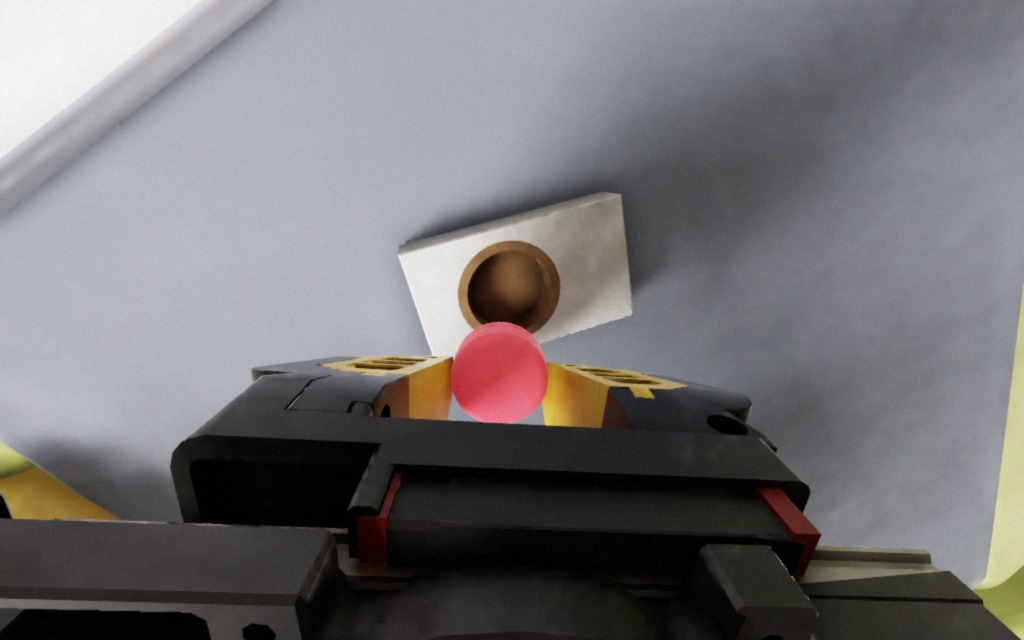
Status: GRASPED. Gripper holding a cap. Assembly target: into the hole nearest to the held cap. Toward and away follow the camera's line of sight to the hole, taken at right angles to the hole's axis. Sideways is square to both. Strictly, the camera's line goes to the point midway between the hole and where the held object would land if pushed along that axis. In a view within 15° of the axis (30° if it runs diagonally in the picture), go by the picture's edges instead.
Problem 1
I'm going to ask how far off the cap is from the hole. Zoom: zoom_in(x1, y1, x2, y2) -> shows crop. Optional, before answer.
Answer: zoom_in(340, 190, 640, 490)
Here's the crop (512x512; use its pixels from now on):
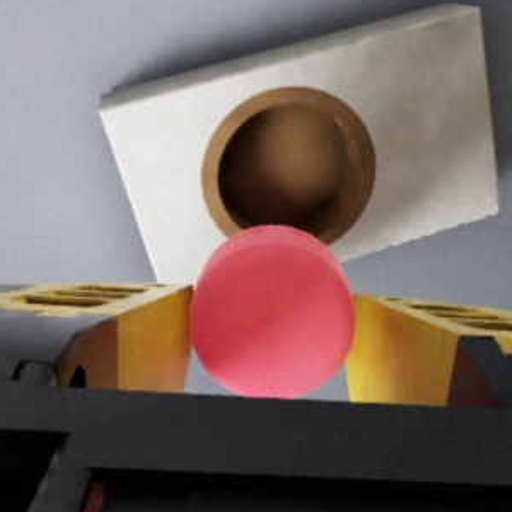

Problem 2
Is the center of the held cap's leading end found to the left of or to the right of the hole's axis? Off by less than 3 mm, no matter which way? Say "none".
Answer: left

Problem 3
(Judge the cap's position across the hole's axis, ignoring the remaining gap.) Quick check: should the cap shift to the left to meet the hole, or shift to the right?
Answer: It should shift to the right.

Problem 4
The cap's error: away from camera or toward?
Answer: Away from the camera.

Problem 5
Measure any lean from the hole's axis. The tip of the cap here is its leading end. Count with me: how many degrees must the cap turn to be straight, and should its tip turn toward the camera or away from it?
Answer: 12 degrees, toward the camera.

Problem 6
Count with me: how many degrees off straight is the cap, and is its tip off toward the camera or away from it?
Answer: 12 degrees, away from the camera.

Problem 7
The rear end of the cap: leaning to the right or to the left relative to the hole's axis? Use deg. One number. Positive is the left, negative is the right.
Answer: 7

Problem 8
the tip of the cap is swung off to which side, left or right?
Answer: right
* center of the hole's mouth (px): (290, 176)
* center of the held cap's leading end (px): (272, 297)
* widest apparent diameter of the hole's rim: 147 px
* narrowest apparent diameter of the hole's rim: 136 px
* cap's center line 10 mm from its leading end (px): (272, 315)
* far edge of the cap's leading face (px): (307, 358)
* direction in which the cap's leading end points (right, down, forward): [-0.03, -0.24, 0.97]
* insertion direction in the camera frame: [-0.23, -0.35, 0.91]
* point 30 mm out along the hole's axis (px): (328, 224)
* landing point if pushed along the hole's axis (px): (258, 265)
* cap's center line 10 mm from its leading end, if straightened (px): (283, 320)
